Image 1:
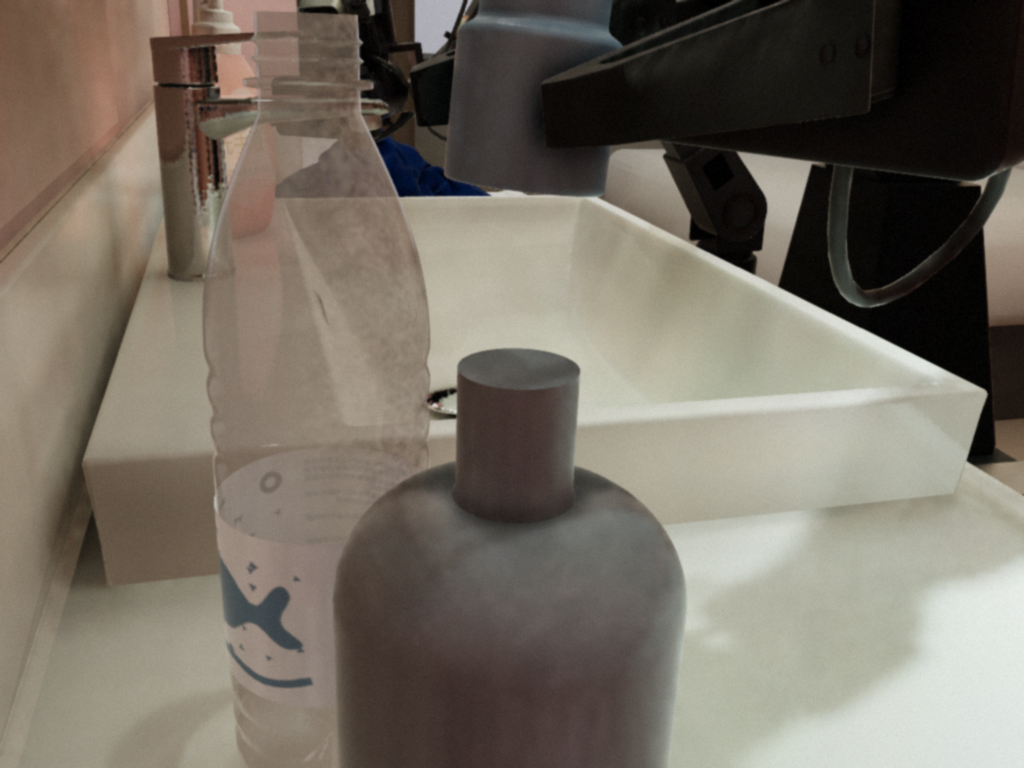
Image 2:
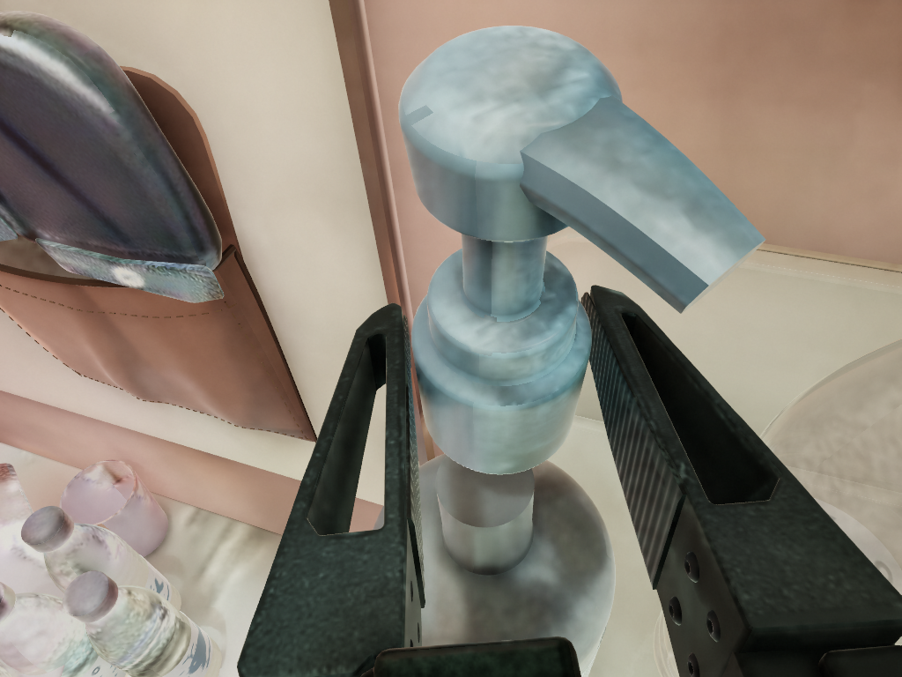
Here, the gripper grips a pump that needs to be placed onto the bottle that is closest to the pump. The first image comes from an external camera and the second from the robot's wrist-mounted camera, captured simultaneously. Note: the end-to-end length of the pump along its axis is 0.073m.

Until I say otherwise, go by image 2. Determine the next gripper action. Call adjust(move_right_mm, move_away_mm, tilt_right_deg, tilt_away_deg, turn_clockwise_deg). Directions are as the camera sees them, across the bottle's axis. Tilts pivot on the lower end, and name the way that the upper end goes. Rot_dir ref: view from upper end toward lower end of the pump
adjust(-3.4, 1.9, -1, 7, 0)
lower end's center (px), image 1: (523, 186)
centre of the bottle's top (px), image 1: (518, 367)
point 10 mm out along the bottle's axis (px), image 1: (520, 317)
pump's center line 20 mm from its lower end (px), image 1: (537, 72)
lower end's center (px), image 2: (498, 405)
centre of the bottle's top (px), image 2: (484, 480)
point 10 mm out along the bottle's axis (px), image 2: (483, 459)
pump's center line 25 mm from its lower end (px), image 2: (500, 331)
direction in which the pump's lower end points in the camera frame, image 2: [0.04, 0.57, 0.82]
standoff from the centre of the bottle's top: 34 mm
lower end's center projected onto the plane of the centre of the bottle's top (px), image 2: (499, 487)
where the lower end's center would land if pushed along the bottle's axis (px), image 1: (517, 360)

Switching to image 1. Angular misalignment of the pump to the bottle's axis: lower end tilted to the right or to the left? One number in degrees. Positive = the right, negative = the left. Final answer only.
-5

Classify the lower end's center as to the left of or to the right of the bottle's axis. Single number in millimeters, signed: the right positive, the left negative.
0

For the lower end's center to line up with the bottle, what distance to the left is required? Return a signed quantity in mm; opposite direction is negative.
0
